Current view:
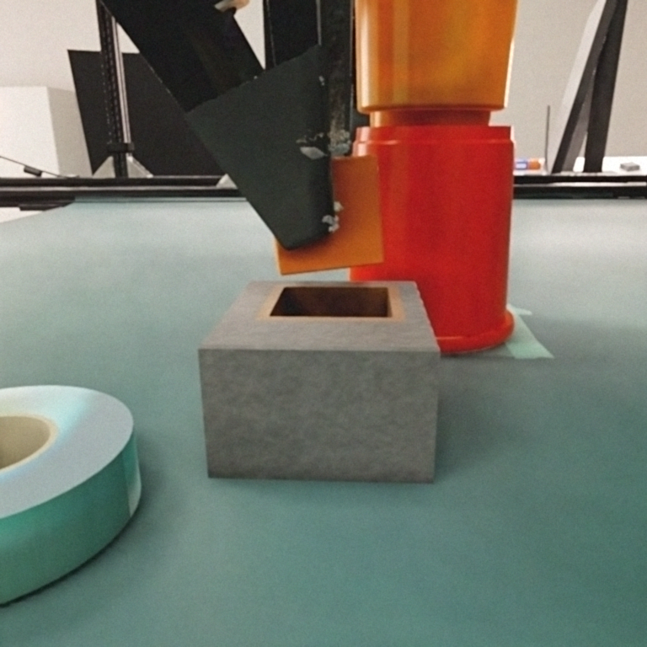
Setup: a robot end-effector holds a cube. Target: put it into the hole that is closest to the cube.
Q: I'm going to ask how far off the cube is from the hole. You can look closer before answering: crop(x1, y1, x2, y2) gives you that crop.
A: crop(280, 150, 550, 420)
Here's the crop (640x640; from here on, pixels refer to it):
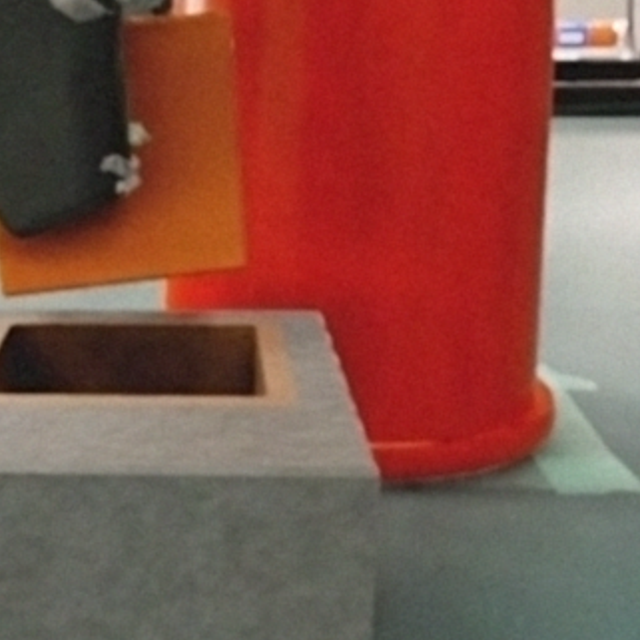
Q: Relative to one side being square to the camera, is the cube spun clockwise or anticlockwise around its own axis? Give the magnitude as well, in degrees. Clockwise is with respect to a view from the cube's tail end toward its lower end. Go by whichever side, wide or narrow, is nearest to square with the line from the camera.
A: anticlockwise, 6 deg
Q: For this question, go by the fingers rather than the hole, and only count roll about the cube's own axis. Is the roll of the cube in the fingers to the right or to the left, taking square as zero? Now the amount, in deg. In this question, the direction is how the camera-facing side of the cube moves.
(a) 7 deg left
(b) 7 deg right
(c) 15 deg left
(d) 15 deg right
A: d
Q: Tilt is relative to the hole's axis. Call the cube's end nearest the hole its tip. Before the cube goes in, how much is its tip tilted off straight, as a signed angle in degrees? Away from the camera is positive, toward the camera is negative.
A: -2°
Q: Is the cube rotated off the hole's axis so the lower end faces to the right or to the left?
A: right
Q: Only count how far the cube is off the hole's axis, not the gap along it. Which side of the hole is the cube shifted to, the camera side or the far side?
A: The far side, 8.0 mm.
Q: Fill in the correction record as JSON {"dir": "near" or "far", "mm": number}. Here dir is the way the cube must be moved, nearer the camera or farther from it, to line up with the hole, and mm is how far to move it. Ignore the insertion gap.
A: {"dir": "near", "mm": 8.0}
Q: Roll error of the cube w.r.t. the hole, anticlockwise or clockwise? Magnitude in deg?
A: anticlockwise, 10 deg
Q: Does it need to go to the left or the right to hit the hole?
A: right
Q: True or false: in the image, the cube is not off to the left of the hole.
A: False
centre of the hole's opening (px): [126, 356]
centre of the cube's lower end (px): [111, 265]
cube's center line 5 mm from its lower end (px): [106, 218]
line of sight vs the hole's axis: 75 deg
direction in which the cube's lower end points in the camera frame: [0.10, 0.96, 0.27]
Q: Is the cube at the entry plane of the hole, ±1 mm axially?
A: no
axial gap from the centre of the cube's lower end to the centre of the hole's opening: 7.9 mm
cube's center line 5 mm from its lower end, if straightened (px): [110, 218]
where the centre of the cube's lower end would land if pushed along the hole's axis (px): [111, 337]
